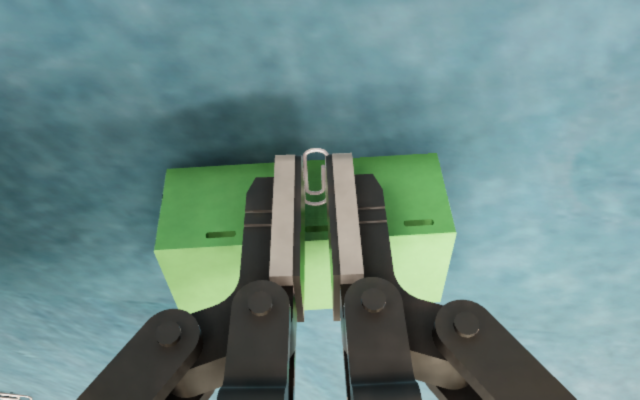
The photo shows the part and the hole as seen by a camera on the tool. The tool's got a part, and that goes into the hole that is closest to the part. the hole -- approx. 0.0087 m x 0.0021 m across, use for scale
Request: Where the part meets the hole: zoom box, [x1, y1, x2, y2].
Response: [260, 120, 430, 290]
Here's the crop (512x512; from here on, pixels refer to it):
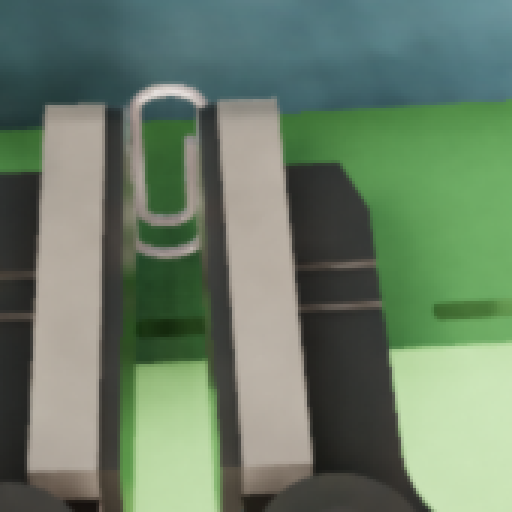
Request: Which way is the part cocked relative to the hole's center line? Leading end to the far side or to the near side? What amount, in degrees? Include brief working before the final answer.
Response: Leading end at [168, 255]
20 mm back along its center line: [163, 144]
If it were straight, that would be at [159, 109]
The difference has a component of 32.1 px to the near side
At about 8.41 px/mm, that's 32.1 / 8.41 = 3.8 mm
Its back end leans asin(3.8 / 20) = 11° that way, so its leading end points to the far side
Answer: 11° to the far side
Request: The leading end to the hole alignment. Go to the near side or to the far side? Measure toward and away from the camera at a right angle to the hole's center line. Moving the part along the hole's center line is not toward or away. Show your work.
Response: Leading end at [168, 255], hole at [180, 327]
Gap along the axis ≈ 4.9 mm
Pushed straight in, it lands at [170, 286]
Its miss has a component of 41.0 px to the far side
Scale that way ≈ 8.18 px/mm
Offset = 41.0 / 8.18 = 5.0 mm
Answer: near side
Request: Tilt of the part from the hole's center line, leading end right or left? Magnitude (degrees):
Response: 0°
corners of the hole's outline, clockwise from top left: [134, 321], [224, 315], [226, 333], [135, 338]
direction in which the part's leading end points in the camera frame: [0.02, 0.48, 0.88]
